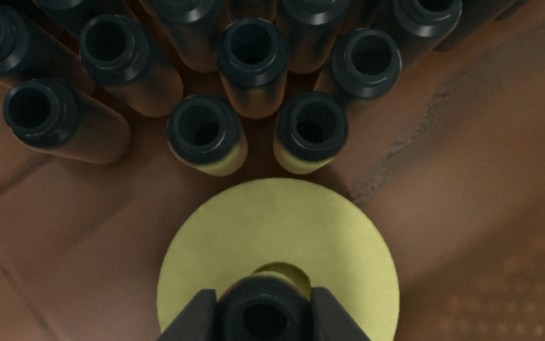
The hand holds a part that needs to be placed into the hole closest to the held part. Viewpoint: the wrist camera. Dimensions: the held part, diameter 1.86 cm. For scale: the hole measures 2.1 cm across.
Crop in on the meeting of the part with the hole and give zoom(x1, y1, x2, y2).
zoom(170, 161, 350, 341)
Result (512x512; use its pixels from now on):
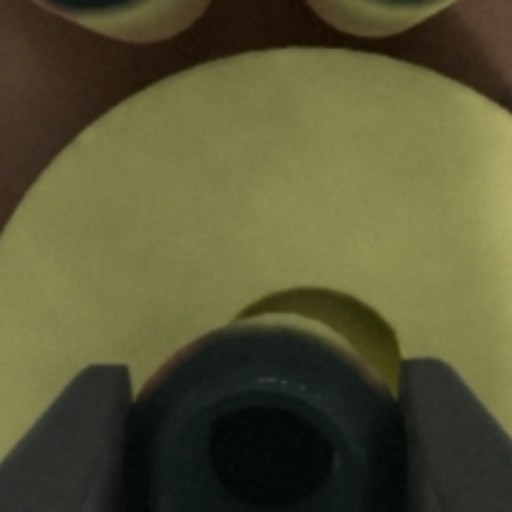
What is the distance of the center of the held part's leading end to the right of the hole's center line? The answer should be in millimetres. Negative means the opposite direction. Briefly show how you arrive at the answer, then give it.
Leading end at (278, 415), hole at (308, 393)
Gap along the axis ≈ 11.4 mm
Pushed straight in, it lands at (278, 395)
Its miss has a component of 29.9 px to the left
Scale that way ≈ 10.08 px/mm
Offset = 29.9 / 10.08 = 3.0 mm
Answer: -3.0
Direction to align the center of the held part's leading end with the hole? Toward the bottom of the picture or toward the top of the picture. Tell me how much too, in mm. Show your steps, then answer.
Leading end at (278, 415), hole at (308, 393)
Gap along the axis ≈ 11.4 mm
Pushed straight in, it lands at (278, 395)
Its miss has a component of 1.1 px toward the bottom of the picture
Scale that way ≈ 10.17 px/mm
Offset = 1.1 / 10.17 = 0.1 mm
Answer: up, 0.1 mm
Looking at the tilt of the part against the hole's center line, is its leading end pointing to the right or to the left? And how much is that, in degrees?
right, 1°
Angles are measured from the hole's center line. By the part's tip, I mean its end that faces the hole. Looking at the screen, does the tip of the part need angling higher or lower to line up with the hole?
Higher
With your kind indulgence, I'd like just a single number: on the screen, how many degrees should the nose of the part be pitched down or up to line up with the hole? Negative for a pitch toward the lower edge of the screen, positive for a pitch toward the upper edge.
+6°
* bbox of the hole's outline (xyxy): [201, 286, 414, 501]
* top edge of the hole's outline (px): (308, 286)
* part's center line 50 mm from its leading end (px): (266, 469)
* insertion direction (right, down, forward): [-0.01, 0.05, 1.00]
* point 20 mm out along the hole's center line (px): (312, 431)
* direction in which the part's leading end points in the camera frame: [0.01, 0.16, 0.99]
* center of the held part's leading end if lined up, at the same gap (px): (310, 414)
